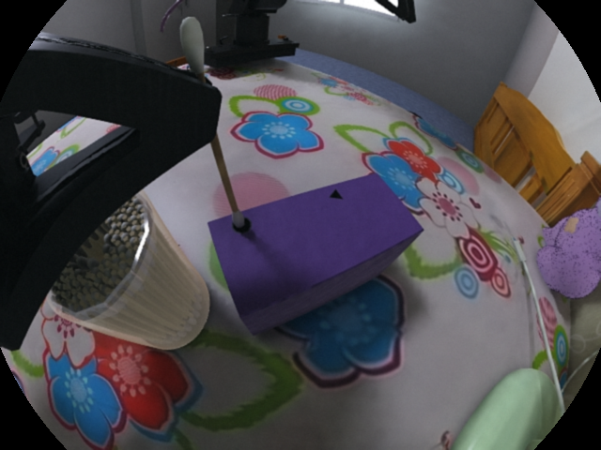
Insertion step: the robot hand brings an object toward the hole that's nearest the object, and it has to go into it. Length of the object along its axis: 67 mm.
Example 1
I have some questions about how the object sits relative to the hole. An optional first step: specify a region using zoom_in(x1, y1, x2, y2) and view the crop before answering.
zoom_in(190, 180, 290, 280)
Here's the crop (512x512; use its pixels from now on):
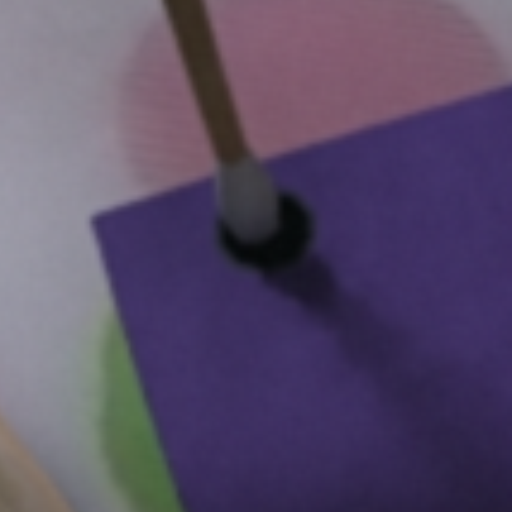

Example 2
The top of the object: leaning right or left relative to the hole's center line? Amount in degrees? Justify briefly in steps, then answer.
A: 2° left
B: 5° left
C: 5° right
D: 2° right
Lower end at x=259, y=233
20 mm back along its center line: x=196, y=45
If it were straight, that would be at x=228, y=37
The difference has a component of 32.4 px left
At about 17.22 px/mm, that's 32.4 / 17.22 = 1.9 mm
Its top leans asin(1.9 / 20) = 5° that way, so its lower end points right
=> B

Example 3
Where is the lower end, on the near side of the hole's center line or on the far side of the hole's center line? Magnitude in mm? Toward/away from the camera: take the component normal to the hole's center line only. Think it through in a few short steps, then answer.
Lower end at x=259, y=233, hole at x=265, y=229
Gap along the axis ≈ 0.5 mm
Pushed straight in, it lands at x=259, y=237
Its miss has a component of 7.0 px to the near side
Scale that way ≈ 11.45 px/mm
Offset = 7.0 / 11.45 = 0.6 mm
=> 0.6 mm to the near side

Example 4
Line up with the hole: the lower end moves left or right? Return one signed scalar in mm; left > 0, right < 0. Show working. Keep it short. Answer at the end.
Lower end at x=259, y=233, hole at x=265, y=229
Gap along the axis ≈ 0.5 mm
Pushed straight in, it lands at x=259, y=237
Its miss has a component of 6.5 px left
Scale that way ≈ 13.79 px/mm
Offset = 6.5 / 13.79 = 0.5 mm
=> -0.5
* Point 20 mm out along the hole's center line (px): x=235, y=34
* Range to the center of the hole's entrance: 8.3 cm
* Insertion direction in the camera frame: [-0.12, 0.56, 0.82]
